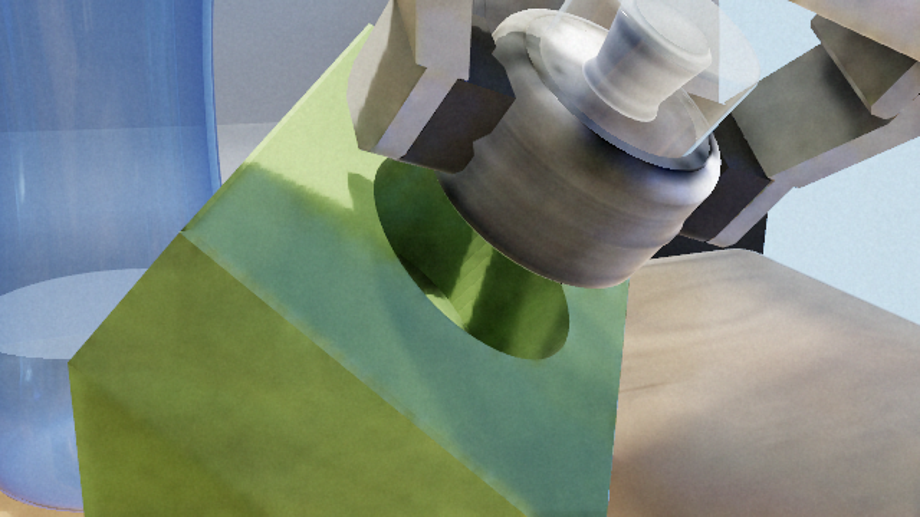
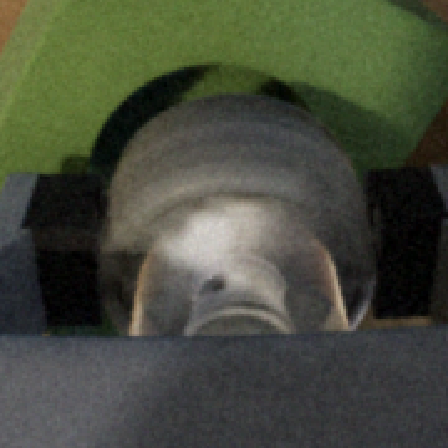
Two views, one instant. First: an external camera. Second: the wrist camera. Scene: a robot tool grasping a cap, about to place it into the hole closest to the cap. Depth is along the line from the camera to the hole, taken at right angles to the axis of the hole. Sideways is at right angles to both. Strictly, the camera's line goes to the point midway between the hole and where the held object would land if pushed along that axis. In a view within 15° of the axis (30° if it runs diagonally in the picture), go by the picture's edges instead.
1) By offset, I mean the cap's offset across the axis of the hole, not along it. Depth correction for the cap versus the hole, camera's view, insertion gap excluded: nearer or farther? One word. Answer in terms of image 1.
nearer
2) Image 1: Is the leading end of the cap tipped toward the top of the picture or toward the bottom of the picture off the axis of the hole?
down
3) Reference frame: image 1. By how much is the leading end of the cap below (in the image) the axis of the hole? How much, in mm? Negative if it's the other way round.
-0.3
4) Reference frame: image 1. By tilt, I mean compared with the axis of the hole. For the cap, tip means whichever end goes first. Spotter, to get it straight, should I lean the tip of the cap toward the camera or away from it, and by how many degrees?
Toward the camera, 8°
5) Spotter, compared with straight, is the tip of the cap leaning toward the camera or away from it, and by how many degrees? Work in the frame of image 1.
Away from the camera, 8°
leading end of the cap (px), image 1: (535, 195)
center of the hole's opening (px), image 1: (476, 251)
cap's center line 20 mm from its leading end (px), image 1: (607, 103)
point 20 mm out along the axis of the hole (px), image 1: (561, 173)
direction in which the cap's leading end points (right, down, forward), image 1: [-0.49, 0.64, 0.59]
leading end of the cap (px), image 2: (234, 200)
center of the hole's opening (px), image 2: (208, 173)
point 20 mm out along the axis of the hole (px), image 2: (232, 238)
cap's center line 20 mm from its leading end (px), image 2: (237, 276)
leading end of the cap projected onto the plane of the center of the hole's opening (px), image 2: (218, 160)
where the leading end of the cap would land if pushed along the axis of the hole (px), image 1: (481, 244)
